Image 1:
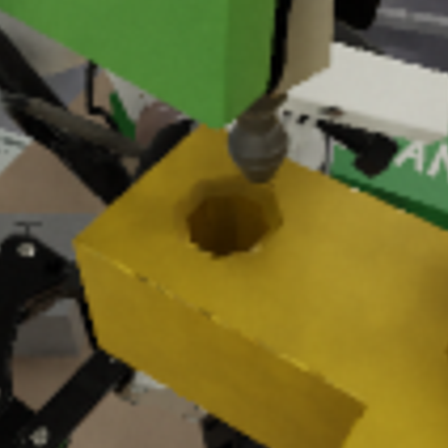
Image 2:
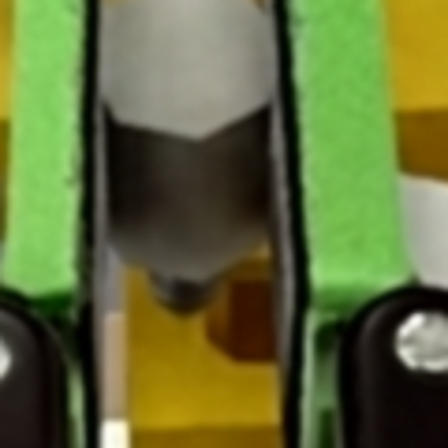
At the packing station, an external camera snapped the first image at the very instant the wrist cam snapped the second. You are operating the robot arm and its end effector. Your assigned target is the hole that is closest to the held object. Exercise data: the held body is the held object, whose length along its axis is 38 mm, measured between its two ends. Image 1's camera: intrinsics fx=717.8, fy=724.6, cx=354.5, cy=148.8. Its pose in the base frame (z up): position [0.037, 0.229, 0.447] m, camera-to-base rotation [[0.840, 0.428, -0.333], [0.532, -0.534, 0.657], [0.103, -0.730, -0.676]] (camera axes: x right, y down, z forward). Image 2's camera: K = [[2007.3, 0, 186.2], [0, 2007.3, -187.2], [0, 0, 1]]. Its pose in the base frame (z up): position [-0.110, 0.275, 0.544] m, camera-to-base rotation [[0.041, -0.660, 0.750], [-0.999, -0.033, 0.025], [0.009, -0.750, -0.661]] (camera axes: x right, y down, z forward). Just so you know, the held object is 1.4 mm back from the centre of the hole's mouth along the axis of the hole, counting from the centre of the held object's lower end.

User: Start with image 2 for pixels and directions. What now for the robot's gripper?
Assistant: Tilt the held object's top 4° farther from the camera, pivoting on its lower end. Shift the held object 6.3 mm right. Then guide it straight in.

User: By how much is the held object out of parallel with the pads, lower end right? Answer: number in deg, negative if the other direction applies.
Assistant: 1
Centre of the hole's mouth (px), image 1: [227, 215]
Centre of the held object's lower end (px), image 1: [259, 174]
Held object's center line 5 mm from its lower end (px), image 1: [258, 141]
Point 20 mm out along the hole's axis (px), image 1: [224, 73]
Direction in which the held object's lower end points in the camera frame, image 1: [-0.05, 0.76, 0.65]
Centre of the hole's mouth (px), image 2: [252, 311]
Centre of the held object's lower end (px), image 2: [185, 303]
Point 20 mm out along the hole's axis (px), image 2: [259, 176]
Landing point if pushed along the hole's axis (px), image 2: [185, 311]
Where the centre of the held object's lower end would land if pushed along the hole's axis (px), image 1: [259, 182]
